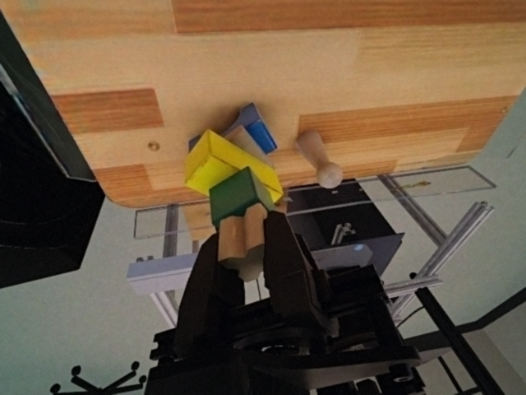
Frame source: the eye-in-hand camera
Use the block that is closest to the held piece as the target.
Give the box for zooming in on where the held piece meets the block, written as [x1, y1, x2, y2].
[200, 160, 340, 300]
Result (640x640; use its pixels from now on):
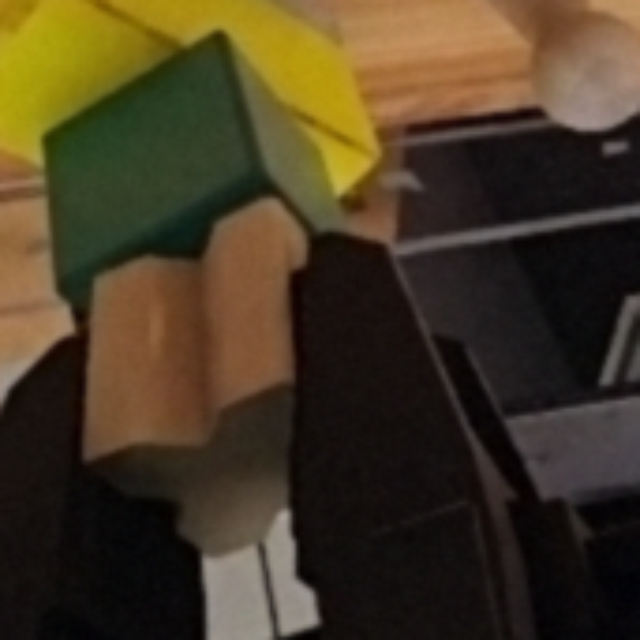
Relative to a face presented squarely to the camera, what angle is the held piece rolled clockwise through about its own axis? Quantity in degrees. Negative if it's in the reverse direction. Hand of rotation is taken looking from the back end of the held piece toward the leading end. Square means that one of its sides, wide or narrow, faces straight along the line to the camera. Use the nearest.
-31
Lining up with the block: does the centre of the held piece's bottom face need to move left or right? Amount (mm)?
2.1 mm left
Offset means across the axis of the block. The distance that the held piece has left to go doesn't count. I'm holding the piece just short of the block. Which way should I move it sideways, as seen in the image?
Left.
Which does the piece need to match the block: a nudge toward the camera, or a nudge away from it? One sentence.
It needs a nudge away from the camera.
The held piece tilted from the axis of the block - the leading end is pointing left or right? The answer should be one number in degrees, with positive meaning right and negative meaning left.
8
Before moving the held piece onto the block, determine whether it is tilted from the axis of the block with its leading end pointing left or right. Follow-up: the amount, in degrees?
8° right
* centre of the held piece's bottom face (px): [237, 295]
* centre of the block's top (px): [220, 298]
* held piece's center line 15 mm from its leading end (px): [242, 400]
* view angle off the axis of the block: 50°
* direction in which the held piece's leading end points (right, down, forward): [-0.06, -0.69, 0.72]
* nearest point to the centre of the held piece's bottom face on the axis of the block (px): [225, 319]
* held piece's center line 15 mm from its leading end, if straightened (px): [261, 397]
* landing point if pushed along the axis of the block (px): [232, 274]
